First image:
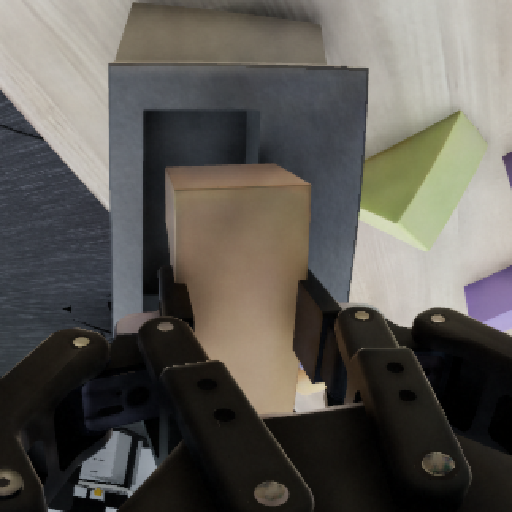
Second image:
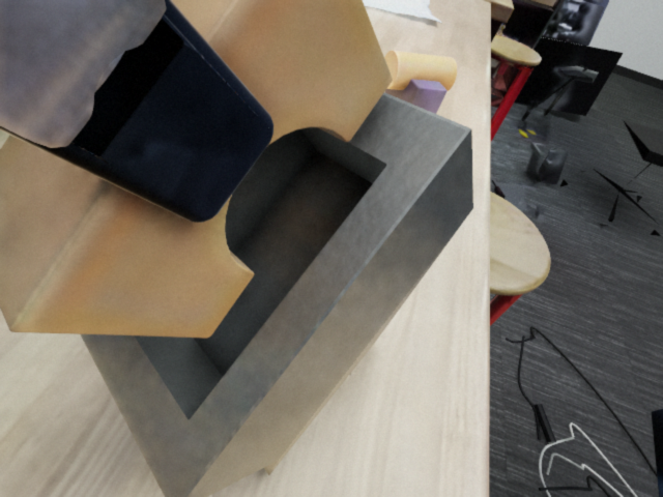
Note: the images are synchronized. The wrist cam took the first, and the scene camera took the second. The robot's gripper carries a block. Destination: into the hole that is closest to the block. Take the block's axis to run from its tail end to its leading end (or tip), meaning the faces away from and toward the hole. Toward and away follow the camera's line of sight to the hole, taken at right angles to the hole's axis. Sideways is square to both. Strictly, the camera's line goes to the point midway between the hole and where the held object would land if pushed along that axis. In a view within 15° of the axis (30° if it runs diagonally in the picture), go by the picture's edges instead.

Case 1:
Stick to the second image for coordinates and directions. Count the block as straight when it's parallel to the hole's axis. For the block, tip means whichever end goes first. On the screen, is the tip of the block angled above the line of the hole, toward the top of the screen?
Yes

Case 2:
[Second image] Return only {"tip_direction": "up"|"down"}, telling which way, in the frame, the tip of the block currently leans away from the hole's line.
{"tip_direction": "up"}

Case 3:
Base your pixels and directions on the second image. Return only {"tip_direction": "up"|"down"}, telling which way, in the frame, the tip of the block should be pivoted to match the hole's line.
{"tip_direction": "down"}

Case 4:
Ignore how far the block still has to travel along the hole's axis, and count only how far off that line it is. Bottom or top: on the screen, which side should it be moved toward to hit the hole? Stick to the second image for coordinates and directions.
bottom
